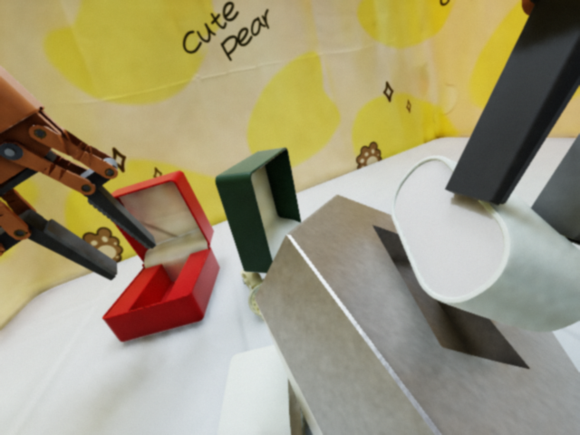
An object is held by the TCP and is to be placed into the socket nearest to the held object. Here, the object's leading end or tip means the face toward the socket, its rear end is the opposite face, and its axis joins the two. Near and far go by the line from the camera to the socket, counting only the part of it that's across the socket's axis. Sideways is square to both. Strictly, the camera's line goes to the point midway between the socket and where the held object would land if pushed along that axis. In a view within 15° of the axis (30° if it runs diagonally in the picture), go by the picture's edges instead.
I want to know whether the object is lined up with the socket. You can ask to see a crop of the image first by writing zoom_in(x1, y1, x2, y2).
zoom_in(260, 115, 580, 435)
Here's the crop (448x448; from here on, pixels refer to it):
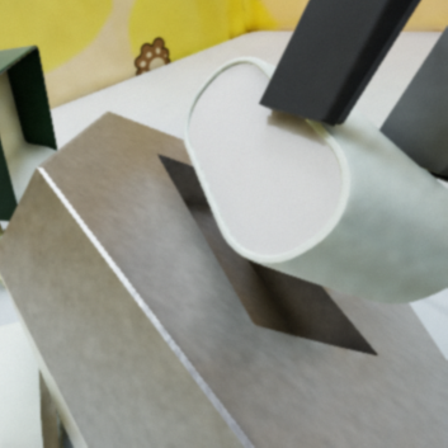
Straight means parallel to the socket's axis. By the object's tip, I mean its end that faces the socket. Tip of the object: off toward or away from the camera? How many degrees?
Away, 5°
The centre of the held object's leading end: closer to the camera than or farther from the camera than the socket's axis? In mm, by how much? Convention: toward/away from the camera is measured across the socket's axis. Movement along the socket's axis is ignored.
Farther, 3.7 mm
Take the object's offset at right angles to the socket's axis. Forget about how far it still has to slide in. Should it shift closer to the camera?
Yes
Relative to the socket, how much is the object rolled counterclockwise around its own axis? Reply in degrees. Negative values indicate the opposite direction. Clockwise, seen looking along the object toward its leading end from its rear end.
-1
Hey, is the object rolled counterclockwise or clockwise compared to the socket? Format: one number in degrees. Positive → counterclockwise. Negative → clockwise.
-1
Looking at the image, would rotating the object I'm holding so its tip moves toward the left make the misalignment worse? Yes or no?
Yes
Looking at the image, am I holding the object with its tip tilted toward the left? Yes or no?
Yes
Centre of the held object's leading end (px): (248, 203)
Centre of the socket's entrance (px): (243, 232)
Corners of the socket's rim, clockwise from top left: (156, 153), (236, 182), (380, 357), (254, 325)
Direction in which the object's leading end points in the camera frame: [-0.40, 0.70, 0.59]
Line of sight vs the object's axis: 66°
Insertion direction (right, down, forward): [-0.39, 0.79, 0.47]
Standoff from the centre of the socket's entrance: 8.2 mm
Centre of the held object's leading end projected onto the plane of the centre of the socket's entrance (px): (233, 219)
